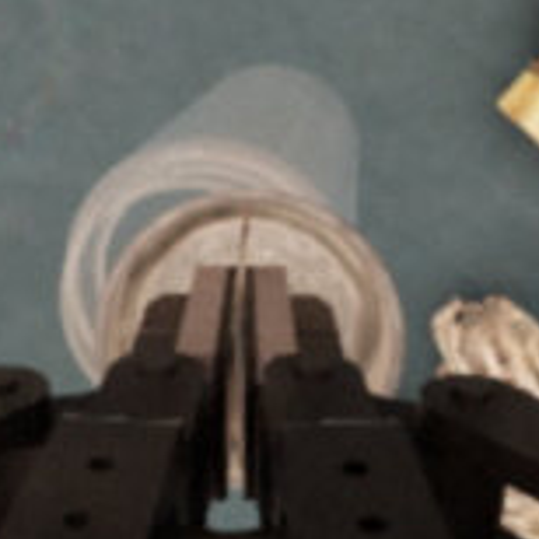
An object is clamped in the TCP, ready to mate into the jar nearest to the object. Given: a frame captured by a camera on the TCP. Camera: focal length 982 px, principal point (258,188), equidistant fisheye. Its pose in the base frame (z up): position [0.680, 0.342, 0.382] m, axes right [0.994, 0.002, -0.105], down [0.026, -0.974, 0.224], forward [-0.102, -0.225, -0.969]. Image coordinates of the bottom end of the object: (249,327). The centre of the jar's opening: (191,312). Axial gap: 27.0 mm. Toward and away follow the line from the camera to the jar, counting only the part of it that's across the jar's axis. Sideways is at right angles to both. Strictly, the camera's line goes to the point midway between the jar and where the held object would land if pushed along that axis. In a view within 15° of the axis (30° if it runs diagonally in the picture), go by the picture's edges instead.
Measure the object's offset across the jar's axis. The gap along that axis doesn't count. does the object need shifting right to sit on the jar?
no
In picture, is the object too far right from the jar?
Yes
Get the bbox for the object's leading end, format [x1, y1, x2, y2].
[131, 208, 368, 439]
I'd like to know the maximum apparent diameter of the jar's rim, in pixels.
253
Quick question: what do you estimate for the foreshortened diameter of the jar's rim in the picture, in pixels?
229
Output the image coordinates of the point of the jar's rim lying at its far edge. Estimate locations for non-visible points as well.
(149,416)
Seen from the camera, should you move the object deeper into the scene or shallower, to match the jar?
Deeper
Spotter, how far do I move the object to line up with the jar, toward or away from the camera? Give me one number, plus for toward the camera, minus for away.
-12.9 mm
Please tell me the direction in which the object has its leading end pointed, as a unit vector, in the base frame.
[-0.11, -0.16, -0.98]
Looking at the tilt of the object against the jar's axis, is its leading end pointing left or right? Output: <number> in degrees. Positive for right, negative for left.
-3
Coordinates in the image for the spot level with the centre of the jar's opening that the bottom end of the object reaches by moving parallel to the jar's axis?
(264,280)
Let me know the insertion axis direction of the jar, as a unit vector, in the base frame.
[0.00, 0.00, -1.00]
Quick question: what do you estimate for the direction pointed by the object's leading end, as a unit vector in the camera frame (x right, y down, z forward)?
[-0.01, -0.07, 1.00]
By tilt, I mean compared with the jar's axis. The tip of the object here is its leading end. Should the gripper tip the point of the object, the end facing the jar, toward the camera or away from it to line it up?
Toward the camera
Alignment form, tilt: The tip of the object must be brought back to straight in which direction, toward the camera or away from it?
The tip must be brought back 11° toward the camera.
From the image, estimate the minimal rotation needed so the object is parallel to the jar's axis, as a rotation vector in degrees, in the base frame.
[9, -6, 0]
